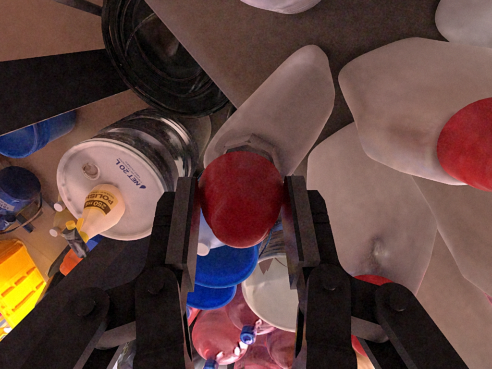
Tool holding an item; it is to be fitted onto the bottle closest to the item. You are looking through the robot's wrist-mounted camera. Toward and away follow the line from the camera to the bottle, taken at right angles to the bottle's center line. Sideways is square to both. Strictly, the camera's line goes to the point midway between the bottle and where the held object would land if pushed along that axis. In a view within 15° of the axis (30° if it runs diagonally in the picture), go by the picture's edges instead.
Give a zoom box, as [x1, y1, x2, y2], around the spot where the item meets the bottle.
[180, 110, 320, 250]
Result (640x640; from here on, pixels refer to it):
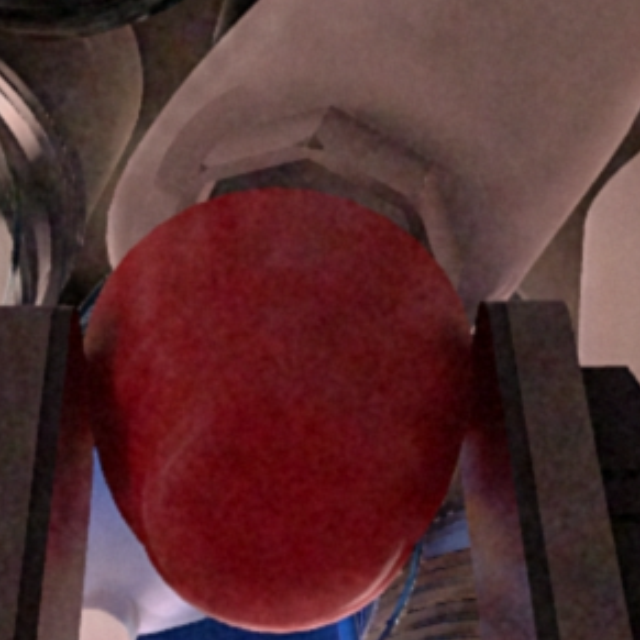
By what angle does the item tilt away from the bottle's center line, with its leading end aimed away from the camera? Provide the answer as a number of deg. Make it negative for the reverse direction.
9
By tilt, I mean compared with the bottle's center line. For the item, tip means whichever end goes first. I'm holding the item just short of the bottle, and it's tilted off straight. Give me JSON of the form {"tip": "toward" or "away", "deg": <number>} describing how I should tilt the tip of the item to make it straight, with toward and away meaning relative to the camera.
{"tip": "toward", "deg": 9}
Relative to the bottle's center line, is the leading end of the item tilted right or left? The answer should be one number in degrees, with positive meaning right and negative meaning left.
-9
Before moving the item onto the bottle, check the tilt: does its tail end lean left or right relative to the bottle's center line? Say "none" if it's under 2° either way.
right
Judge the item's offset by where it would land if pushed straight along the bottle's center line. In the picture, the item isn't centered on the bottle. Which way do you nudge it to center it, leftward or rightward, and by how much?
Leftward, 2.0 mm
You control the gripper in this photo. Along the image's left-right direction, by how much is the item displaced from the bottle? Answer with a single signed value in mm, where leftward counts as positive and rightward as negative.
-2.0 mm
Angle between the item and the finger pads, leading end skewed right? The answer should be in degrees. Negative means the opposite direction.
1
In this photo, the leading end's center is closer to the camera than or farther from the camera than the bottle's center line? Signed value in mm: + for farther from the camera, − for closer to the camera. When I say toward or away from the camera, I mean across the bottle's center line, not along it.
4.4
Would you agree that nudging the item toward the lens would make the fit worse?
No
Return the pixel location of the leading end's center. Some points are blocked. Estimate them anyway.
[278, 374]
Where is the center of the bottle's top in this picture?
[295, 288]
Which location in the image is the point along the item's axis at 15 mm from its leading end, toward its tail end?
[278, 445]
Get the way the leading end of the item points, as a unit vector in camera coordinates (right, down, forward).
[-0.01, -0.36, 0.93]
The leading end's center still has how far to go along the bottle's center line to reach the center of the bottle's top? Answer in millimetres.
8.2 mm
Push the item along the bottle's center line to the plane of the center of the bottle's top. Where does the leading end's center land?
[296, 335]
